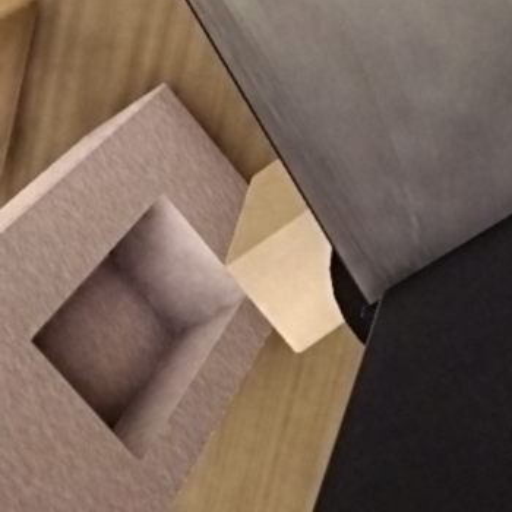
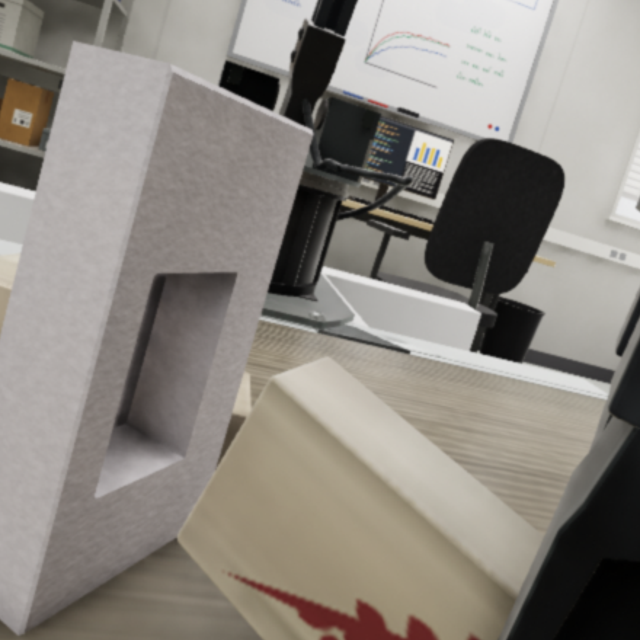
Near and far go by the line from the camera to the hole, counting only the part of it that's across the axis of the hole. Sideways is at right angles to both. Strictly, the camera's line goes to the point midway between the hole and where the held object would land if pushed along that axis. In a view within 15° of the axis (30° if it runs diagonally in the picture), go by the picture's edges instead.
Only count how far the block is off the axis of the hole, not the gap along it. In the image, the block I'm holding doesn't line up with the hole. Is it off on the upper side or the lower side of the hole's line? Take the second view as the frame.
lower
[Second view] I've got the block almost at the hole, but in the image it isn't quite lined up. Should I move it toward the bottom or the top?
top
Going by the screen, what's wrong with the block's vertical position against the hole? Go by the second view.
It's low
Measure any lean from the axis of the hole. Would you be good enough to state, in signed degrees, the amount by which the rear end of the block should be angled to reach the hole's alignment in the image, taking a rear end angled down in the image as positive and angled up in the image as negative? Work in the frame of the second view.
-15°
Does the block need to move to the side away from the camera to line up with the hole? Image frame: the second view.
Yes
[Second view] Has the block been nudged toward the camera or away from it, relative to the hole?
Toward it
